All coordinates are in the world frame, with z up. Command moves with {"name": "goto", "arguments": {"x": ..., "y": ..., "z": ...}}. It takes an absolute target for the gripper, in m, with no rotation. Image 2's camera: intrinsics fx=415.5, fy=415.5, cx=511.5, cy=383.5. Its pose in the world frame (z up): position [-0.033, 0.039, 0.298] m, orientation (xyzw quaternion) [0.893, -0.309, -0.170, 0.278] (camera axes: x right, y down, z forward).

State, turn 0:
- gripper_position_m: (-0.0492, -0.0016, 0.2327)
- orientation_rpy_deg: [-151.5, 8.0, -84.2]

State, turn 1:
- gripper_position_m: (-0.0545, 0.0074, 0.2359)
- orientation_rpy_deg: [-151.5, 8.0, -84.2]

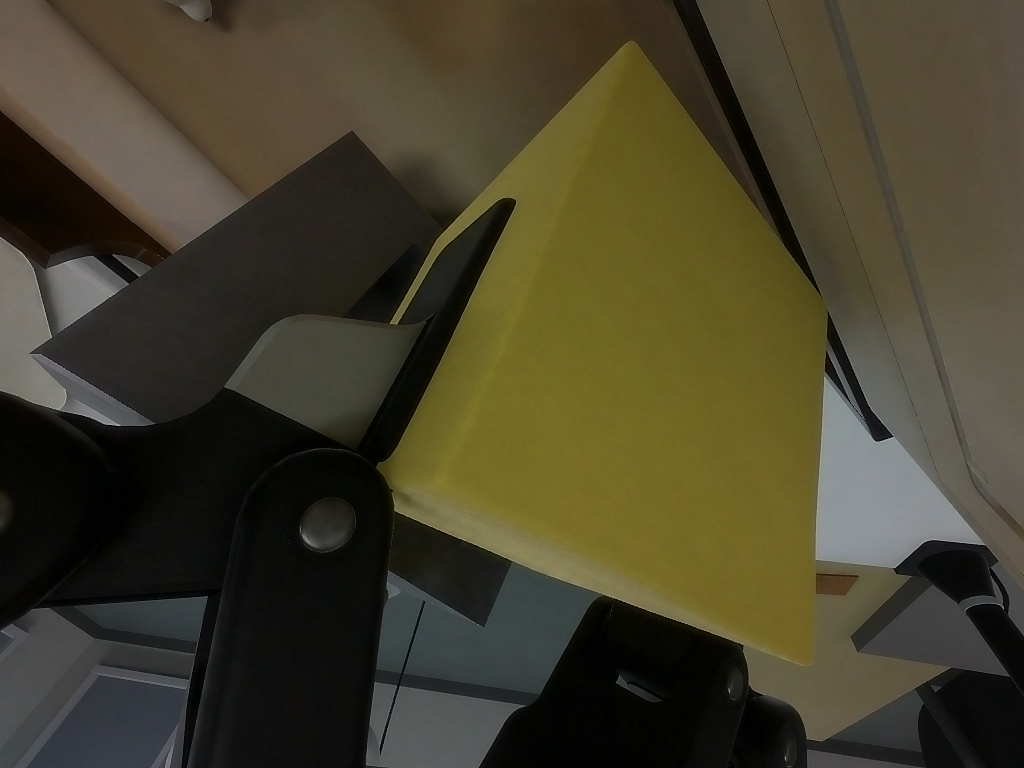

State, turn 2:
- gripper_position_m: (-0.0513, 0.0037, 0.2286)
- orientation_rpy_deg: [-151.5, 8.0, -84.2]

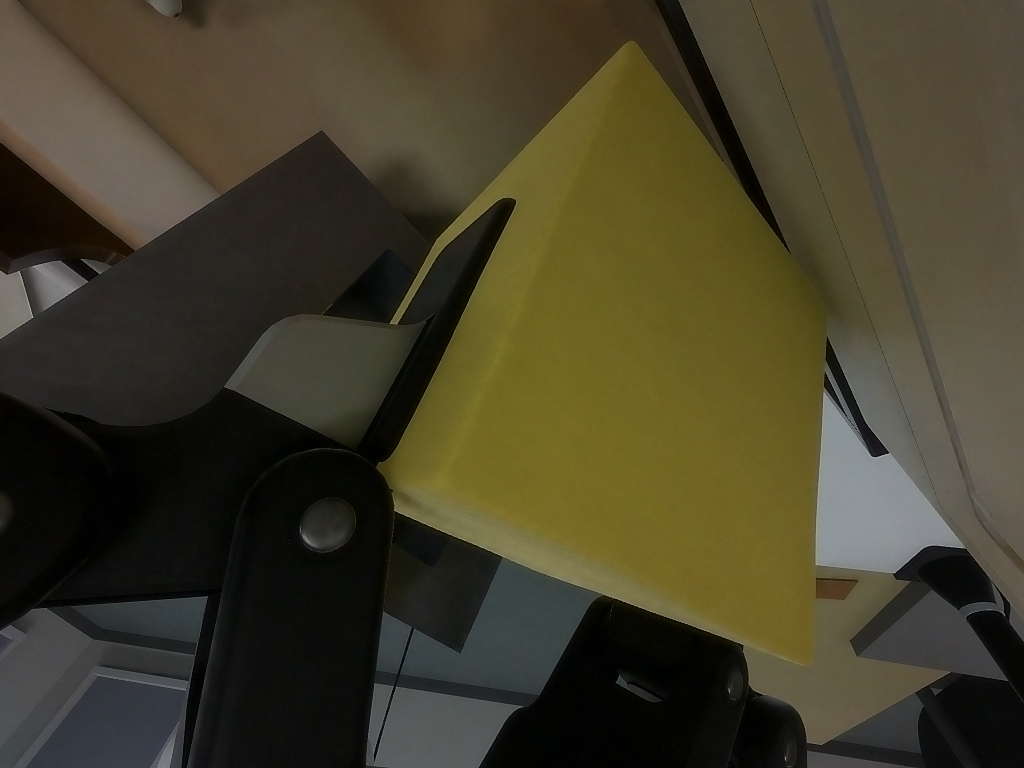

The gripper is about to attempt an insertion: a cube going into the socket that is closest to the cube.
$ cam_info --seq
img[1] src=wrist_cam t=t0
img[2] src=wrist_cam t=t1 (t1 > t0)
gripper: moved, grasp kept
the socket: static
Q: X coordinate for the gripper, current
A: -0.0513
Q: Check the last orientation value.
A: [-151.5, 8.0, -84.2]
